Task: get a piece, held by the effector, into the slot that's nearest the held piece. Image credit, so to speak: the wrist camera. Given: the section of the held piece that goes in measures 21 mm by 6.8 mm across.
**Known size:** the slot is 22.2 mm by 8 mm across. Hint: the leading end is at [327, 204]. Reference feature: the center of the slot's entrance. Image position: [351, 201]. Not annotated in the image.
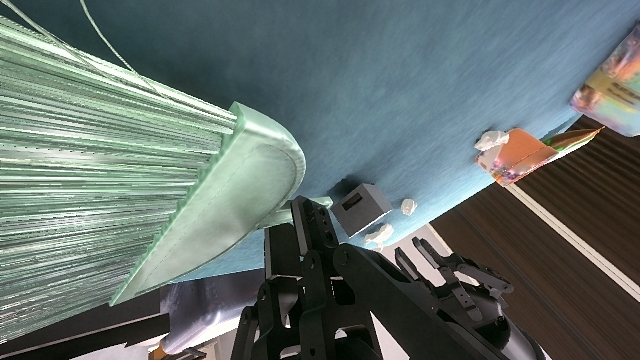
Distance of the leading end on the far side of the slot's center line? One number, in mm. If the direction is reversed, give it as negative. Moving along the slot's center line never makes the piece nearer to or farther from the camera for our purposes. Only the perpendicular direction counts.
15.0
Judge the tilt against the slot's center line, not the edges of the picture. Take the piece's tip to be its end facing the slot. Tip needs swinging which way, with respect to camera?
Away from the camera.
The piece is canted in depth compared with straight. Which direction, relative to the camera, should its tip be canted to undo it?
Away from the camera
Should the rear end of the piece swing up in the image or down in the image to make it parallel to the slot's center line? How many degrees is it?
up, 1 degree
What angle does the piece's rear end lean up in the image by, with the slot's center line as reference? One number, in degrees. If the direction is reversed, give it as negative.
-1
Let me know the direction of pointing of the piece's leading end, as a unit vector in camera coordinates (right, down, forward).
[0.51, 0.02, 0.86]
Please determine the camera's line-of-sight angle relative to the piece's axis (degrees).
29 degrees
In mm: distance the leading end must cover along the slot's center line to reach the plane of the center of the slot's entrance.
Unclear from this far: roughly 11 to 32 mm. A closer look would help.
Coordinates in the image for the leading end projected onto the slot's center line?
[342, 203]
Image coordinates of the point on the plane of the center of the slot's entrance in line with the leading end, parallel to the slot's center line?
[338, 203]
